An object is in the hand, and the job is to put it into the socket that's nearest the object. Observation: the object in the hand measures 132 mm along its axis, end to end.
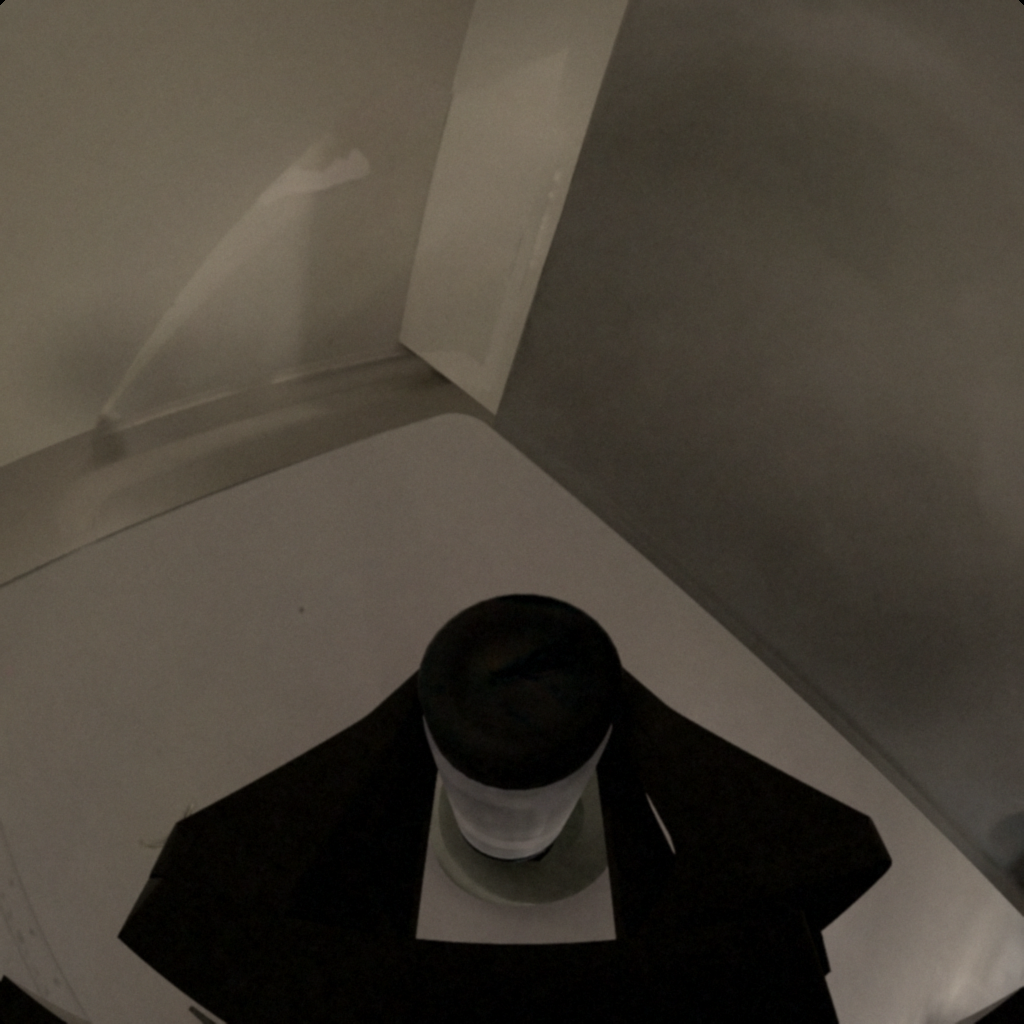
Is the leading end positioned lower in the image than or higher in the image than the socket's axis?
lower

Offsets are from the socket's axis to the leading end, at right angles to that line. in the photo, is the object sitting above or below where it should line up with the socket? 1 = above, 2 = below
2

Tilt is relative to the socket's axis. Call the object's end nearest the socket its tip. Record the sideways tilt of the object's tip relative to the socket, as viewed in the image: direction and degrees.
Right, 15°

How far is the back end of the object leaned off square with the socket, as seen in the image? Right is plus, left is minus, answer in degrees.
-15°

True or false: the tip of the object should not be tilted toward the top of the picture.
True

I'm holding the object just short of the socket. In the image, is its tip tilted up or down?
Up
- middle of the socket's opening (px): [534, 813]
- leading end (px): [510, 812]
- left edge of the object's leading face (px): [456, 810]
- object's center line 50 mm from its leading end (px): [506, 784]
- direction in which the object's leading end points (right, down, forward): [0.02, 0.71, 0.71]
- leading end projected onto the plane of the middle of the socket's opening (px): [504, 817]
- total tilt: 15°
